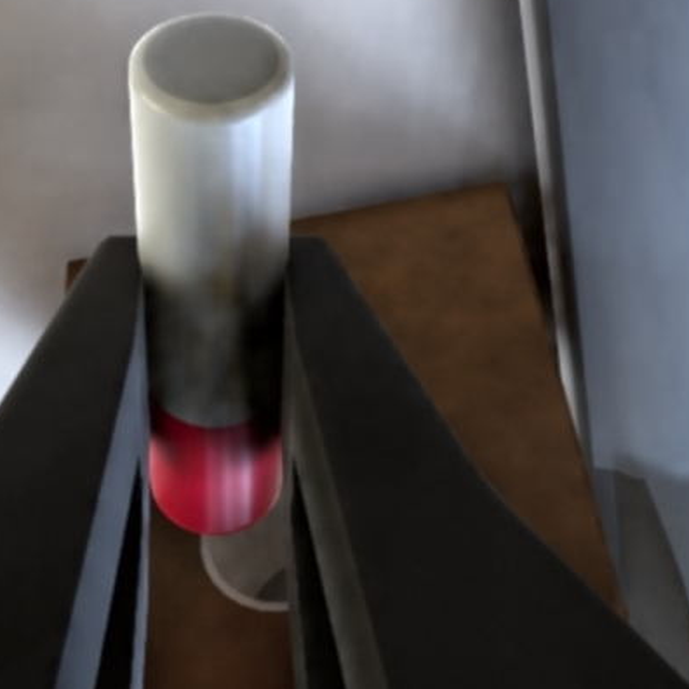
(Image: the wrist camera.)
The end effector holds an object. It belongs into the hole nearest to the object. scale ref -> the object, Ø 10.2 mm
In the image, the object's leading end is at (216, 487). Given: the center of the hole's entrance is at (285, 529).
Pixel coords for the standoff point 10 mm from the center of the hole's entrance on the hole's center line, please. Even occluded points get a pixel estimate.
(257, 449)
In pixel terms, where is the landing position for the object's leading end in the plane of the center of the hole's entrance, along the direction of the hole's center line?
(234, 538)
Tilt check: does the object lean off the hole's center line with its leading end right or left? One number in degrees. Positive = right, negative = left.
-12
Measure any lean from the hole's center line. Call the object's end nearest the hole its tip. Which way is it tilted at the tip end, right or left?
left
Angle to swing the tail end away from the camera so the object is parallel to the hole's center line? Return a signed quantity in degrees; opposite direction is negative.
+7
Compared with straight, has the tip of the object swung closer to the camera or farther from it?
farther
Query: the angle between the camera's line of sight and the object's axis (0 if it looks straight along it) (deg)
34°
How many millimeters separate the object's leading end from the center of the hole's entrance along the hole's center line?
6.5 mm
